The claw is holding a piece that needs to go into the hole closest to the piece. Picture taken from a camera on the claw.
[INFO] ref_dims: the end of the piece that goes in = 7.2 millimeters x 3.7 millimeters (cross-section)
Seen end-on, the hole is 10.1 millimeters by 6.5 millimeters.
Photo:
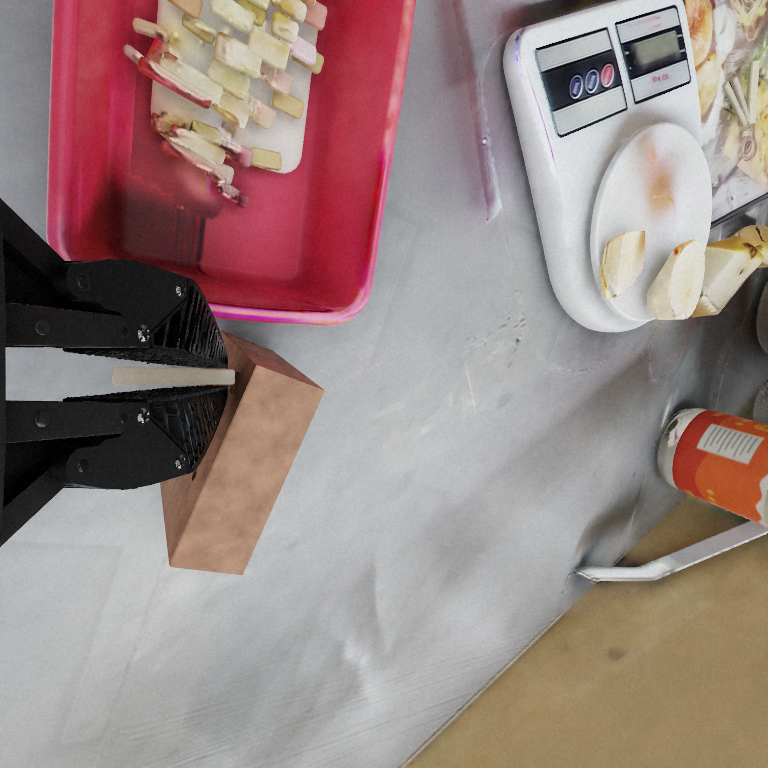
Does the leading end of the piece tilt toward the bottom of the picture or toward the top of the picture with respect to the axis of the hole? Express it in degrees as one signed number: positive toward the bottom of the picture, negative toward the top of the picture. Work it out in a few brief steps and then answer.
Leading end at (234, 376)
30 mm back along its center line: (158, 376)
If it were straight, that would be at (163, 352)
The difference has a component of 24.3 px toward the bottom of the picture
At about 2.49 px/mm, that's 24.3 / 2.49 = 9.8 mm
Its back end leans asin(9.8 / 30) = 19° that way, so its leading end points toward the top of the picture
Final answer: -19
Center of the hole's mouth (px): (234, 381)
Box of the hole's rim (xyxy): [229, 370, 240, 393]
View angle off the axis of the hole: 75 degrees
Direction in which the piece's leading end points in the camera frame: [0.84, 0.00, 0.55]
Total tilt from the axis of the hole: 19 degrees
